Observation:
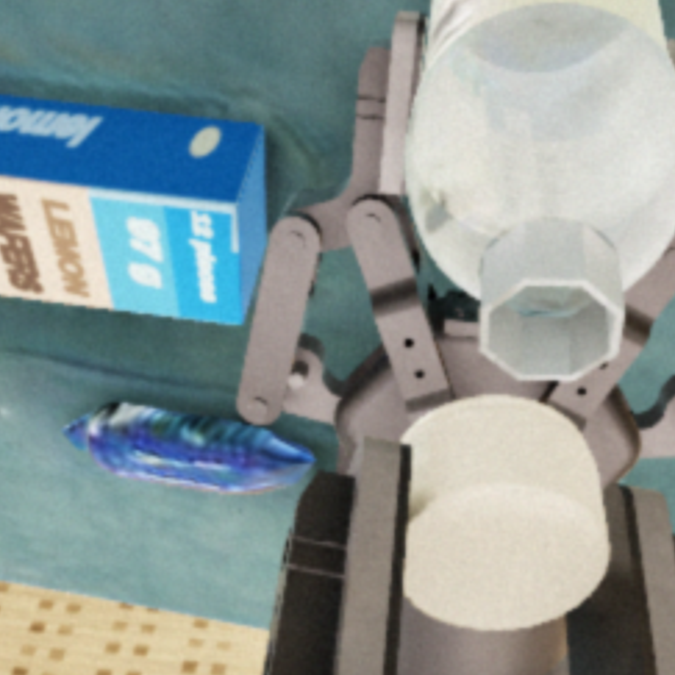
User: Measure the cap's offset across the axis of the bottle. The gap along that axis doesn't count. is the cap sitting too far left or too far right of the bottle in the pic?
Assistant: too far left
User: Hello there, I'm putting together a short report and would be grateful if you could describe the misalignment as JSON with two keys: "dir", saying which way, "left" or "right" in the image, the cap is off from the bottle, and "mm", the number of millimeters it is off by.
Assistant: {"dir": "left", "mm": 10}
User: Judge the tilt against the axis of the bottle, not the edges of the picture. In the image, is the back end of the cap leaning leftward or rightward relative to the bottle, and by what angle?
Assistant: Rightward, 5°
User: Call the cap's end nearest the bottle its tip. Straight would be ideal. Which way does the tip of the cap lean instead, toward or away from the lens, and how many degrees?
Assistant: Away from the lens, 9°
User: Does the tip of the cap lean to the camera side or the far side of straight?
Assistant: It leans to the far side, by 9°.
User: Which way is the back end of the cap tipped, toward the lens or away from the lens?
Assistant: Toward the lens
